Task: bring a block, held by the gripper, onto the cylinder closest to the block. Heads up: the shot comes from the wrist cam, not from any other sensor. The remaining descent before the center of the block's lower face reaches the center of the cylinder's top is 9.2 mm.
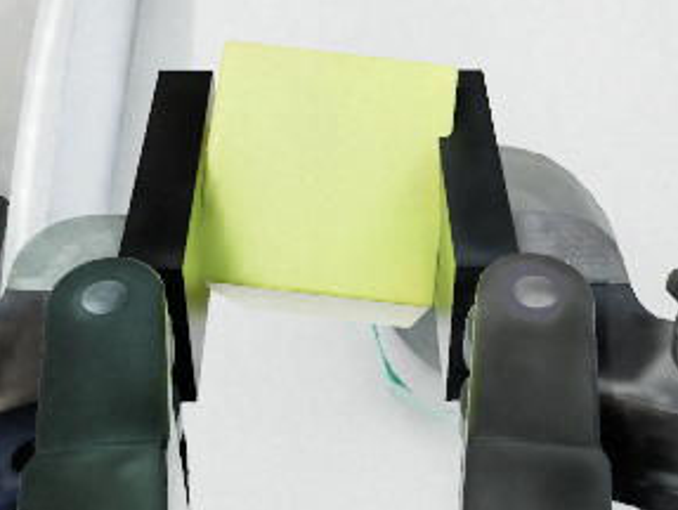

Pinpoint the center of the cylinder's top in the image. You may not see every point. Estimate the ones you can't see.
(495, 267)

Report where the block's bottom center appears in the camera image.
(335, 230)

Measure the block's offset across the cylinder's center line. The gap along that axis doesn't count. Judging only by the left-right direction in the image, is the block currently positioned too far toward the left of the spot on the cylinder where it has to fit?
Yes

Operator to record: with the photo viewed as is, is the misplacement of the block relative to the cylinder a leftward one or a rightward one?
Leftward

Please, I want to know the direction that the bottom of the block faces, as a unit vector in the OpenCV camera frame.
[-0.01, 0.25, 0.97]

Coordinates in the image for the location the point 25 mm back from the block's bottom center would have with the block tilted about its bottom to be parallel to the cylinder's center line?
(329, 193)

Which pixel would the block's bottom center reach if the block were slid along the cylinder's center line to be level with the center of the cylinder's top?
(337, 241)

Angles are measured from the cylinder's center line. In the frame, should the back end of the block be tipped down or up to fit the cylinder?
up

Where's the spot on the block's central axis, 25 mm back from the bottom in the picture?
(332, 209)

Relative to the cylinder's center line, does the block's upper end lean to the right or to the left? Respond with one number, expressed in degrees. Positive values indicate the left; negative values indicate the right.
-1.0

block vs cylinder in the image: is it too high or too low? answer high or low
high

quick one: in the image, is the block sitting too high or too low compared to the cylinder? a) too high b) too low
a

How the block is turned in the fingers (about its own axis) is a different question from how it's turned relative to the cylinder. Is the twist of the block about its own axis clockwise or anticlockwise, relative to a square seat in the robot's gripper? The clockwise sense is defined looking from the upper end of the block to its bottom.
clockwise
